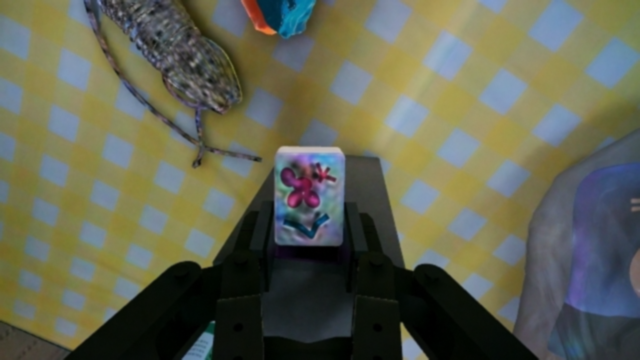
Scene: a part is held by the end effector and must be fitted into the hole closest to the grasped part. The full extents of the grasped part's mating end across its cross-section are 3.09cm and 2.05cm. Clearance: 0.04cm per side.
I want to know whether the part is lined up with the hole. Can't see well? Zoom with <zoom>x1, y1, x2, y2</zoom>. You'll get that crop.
<zoom>240, 130, 410, 300</zoom>
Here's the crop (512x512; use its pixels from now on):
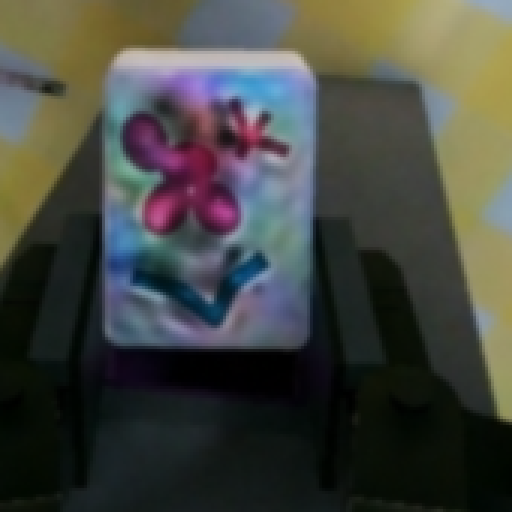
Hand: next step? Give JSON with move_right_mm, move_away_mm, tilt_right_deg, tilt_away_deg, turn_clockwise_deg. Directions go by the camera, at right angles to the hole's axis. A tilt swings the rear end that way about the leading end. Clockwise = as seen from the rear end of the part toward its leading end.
{"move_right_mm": -0.6, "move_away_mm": 0.2, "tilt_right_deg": 1, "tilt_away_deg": -10, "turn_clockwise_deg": 7}
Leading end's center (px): (206, 324)
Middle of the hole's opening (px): (201, 347)
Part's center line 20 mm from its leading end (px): (210, 203)
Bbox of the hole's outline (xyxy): [89, 302, 302, 399]
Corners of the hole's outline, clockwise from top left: (118, 302), (302, 321), (297, 399), (89, 377)
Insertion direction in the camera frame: [-0.06, 0.92, 0.40]
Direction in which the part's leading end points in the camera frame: [-0.04, 0.97, 0.24]
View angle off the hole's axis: 55°
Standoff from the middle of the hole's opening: 4.6 mm
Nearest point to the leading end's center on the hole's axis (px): (203, 323)
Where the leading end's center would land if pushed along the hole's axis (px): (205, 348)
